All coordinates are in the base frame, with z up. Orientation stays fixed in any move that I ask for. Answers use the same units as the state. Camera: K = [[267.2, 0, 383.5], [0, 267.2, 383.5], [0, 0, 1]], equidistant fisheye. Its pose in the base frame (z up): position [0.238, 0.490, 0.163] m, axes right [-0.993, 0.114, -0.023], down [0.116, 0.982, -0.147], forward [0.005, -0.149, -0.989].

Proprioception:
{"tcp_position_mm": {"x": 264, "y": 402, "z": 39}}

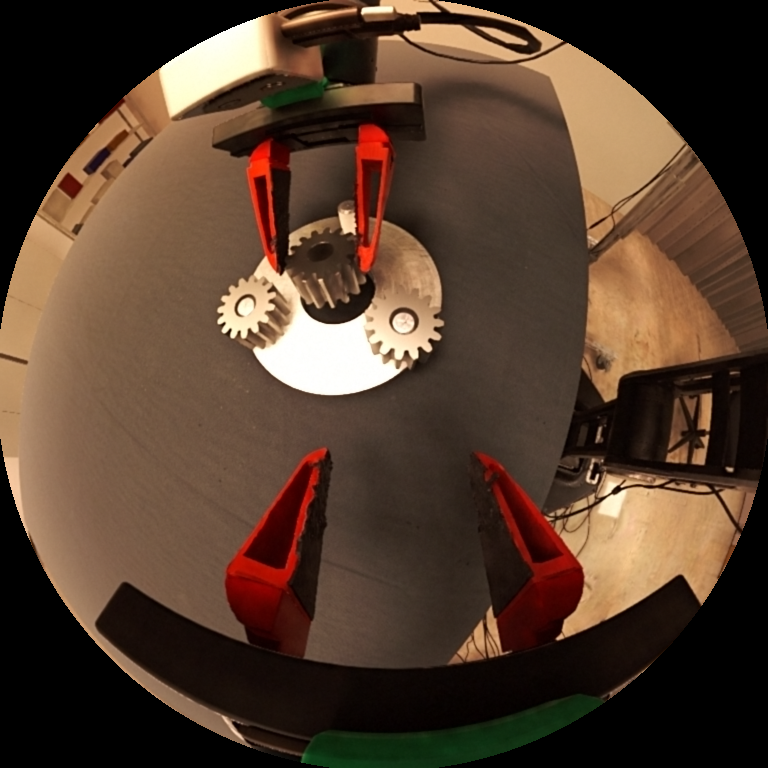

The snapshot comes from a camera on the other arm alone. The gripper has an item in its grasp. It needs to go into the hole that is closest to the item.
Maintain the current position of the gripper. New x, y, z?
{"x": 264, "y": 402, "z": 39}

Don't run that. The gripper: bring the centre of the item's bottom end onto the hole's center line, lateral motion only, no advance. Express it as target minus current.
{"x": 0, "y": -1, "z": 0}
